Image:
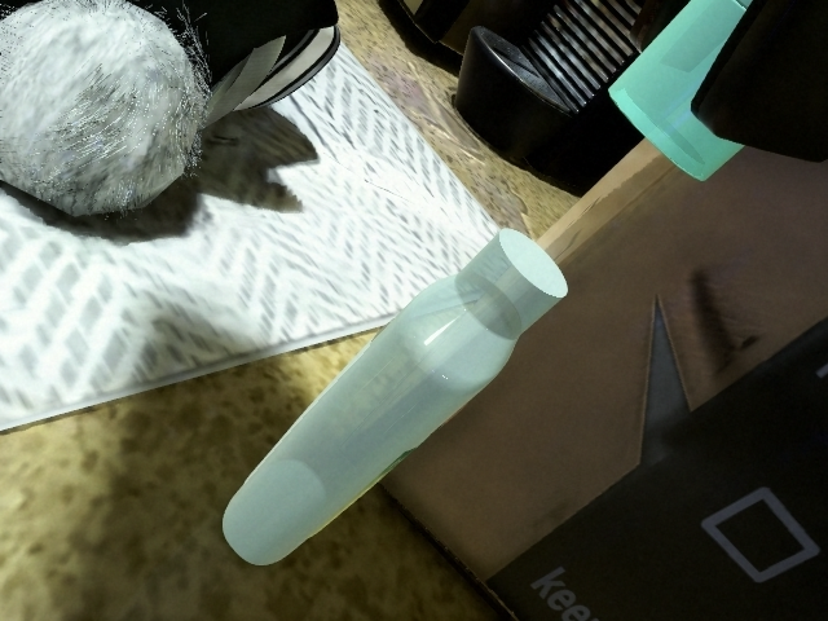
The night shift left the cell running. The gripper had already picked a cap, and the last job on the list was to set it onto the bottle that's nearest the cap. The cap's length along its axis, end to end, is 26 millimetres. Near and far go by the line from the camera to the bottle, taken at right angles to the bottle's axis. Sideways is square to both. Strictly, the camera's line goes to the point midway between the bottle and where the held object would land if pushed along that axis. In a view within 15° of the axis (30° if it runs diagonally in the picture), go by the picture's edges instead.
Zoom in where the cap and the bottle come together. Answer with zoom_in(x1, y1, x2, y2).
zoom_in(440, 100, 760, 420)
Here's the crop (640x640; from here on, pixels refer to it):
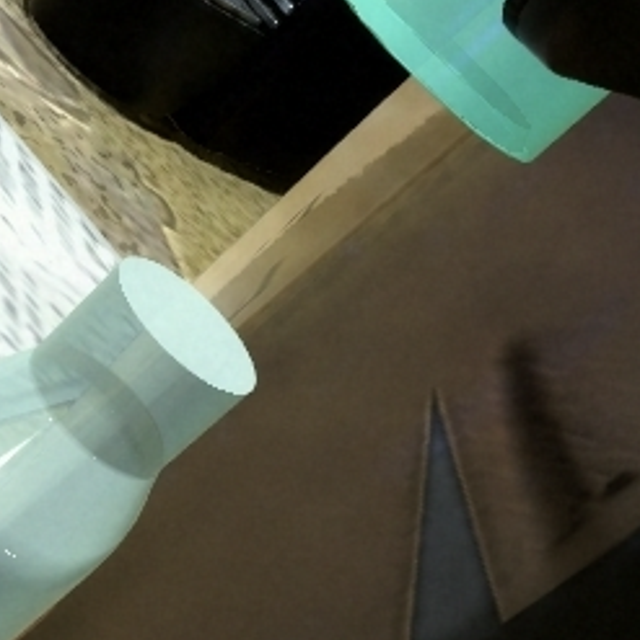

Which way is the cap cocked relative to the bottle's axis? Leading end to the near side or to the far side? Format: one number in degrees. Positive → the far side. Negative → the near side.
0

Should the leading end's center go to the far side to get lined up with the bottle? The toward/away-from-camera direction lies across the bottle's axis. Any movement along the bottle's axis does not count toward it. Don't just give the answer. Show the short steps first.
Leading end at (431, 71), bottle at (187, 323)
Gap along the axis ≈ 30.4 mm
Pushed straight on, it lands at (184, 309)
Its miss has a component of 7.4 px to the far side
Scale that way ≈ 3.6 px/mm
Offset = 7.4 / 3.6 = 2.1 mm
Final answer: no
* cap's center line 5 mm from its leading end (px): (478, 25)
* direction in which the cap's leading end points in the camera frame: [-0.59, 0.62, 0.52]
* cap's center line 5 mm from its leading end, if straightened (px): (478, 25)
